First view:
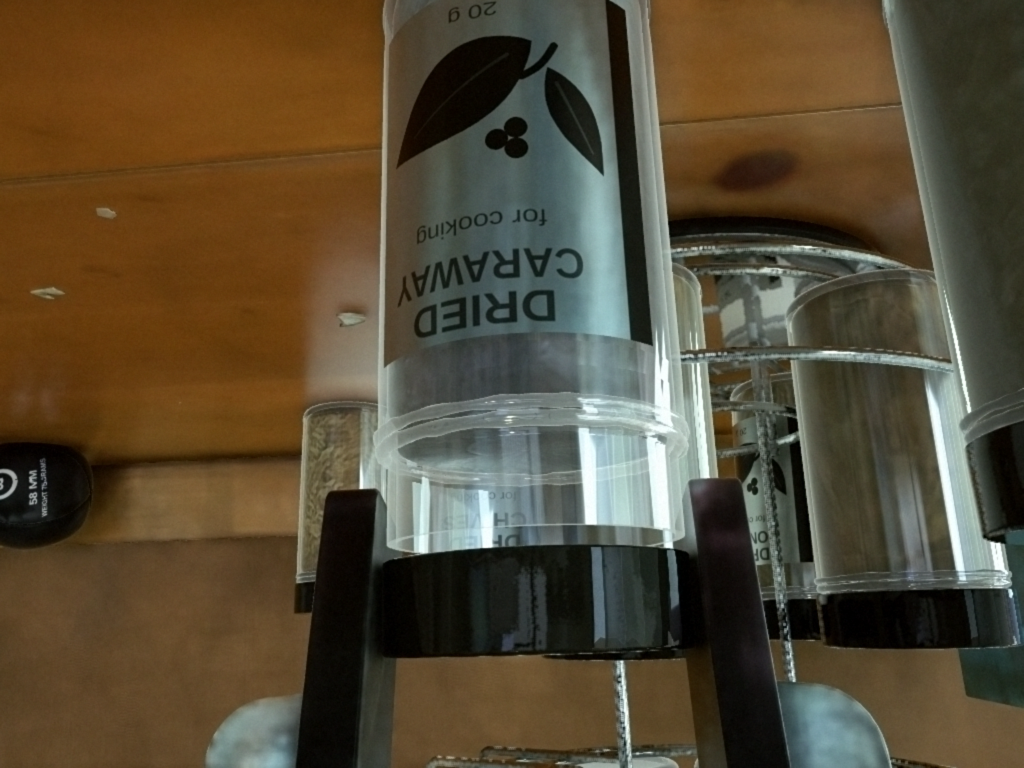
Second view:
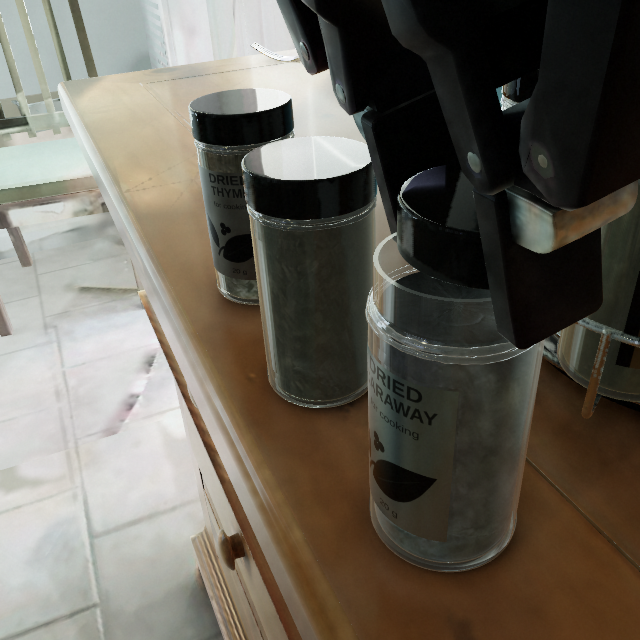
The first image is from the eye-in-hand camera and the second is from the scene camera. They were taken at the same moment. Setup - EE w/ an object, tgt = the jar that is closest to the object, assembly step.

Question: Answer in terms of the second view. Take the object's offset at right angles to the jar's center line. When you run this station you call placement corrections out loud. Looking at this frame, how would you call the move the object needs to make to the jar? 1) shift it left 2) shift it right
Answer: 1
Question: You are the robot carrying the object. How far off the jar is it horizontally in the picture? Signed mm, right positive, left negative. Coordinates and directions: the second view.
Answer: +7 mm
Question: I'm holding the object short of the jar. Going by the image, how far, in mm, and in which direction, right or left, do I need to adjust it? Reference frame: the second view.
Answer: 7 mm, left
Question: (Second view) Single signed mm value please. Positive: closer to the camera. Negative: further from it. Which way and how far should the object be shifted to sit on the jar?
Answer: 5
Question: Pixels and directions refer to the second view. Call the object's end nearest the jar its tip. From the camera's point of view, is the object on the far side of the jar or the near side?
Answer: The far side
